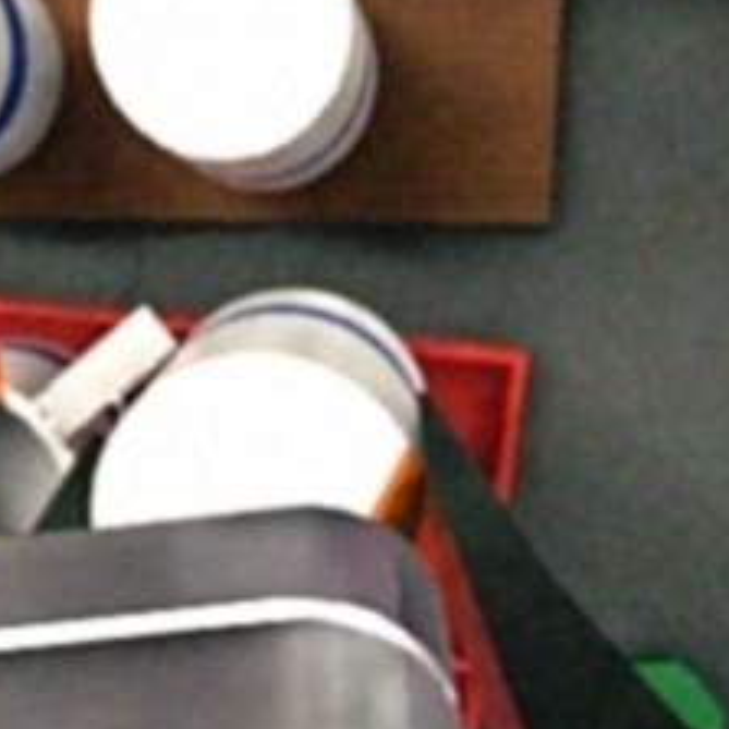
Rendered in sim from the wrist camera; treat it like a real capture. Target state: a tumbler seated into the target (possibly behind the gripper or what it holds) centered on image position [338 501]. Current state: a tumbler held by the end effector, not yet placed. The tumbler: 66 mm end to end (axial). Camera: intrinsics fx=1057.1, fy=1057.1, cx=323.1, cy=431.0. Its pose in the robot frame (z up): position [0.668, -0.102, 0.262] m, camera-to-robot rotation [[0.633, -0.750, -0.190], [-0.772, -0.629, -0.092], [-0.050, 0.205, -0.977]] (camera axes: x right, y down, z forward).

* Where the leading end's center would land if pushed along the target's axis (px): (309, 383)
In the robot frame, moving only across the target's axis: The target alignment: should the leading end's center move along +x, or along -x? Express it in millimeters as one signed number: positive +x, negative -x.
-17.9
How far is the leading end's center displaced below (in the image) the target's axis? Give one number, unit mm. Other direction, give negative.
-28.9
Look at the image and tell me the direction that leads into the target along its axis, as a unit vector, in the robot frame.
[0.00, 0.00, -1.00]
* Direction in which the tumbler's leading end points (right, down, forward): [0.04, -0.20, 0.98]
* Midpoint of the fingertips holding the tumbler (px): (265, 438)
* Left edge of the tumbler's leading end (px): (159, 424)
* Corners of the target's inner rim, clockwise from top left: (195, 332), (514, 363), (474, 662), (175, 629)
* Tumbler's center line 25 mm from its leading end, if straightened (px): (282, 454)
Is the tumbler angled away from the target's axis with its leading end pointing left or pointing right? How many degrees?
Left, 0.3 degrees
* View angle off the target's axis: 15.8 degrees
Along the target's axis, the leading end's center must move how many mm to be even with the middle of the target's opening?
Unclear from this far: about 44 to 71 mm. A closer look would help.
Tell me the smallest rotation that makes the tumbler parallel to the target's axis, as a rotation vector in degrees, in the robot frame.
[0, -1, 0]
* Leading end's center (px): (293, 425)
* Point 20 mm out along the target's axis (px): (335, 525)
